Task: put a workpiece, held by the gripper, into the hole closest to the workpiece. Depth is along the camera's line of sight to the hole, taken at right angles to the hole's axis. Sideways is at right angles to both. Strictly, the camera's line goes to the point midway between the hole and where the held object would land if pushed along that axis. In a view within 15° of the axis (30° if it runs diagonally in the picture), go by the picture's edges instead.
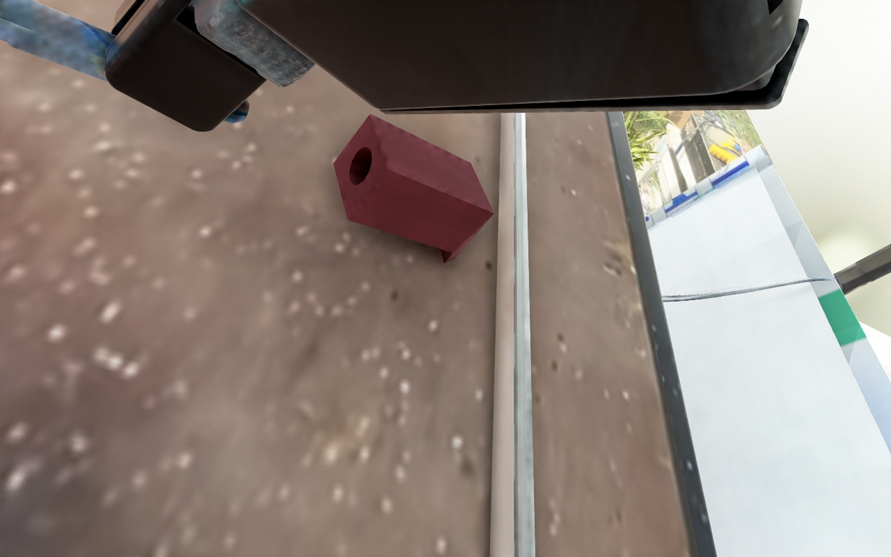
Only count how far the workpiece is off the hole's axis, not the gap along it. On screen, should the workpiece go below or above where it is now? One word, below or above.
below

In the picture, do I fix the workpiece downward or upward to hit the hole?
Fix it downward in the picture.

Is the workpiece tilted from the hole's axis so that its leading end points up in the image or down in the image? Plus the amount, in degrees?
up, 1.1°

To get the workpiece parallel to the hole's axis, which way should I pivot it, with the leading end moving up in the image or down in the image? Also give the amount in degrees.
down, 1.1°

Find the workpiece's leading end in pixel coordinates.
(245, 111)

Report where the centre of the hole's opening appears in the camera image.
(360, 166)

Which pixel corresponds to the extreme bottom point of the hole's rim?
(353, 184)

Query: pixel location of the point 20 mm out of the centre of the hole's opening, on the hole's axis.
(292, 138)

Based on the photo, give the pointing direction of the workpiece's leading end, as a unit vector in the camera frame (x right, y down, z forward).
[0.74, 0.18, 0.65]

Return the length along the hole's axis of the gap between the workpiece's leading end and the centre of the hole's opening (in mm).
33 mm

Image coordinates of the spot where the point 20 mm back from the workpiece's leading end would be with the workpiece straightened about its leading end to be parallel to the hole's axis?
(148, 71)

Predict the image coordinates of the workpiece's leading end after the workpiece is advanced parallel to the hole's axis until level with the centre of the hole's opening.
(364, 160)

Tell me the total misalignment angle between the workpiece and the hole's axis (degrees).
1.2°
